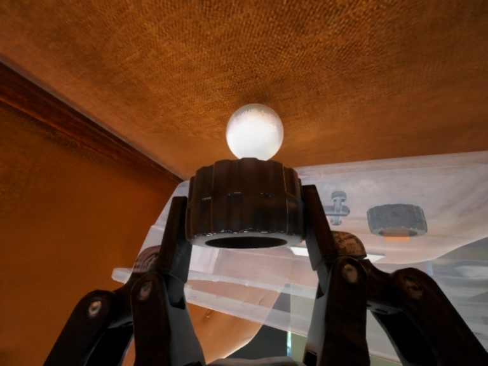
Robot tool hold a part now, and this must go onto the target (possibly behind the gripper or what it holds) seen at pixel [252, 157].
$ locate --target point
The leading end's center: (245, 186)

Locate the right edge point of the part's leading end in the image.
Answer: (298, 186)
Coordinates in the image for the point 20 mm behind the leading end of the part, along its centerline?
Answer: (245, 220)
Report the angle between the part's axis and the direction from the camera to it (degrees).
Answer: 65
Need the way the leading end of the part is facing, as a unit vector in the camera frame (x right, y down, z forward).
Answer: [-0.01, -0.90, 0.44]
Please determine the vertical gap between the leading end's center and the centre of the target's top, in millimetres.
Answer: 18
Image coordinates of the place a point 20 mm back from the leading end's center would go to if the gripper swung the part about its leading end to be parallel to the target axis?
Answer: (241, 220)
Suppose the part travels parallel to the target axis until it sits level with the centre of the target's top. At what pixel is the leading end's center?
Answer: (247, 160)
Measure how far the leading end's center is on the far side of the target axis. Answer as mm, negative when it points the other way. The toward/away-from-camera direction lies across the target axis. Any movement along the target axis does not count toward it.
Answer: 3
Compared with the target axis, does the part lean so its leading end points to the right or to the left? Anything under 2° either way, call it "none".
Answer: left
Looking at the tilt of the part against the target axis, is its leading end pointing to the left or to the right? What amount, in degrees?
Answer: 6° left
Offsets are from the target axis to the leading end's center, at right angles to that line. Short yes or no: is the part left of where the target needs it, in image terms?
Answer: Yes
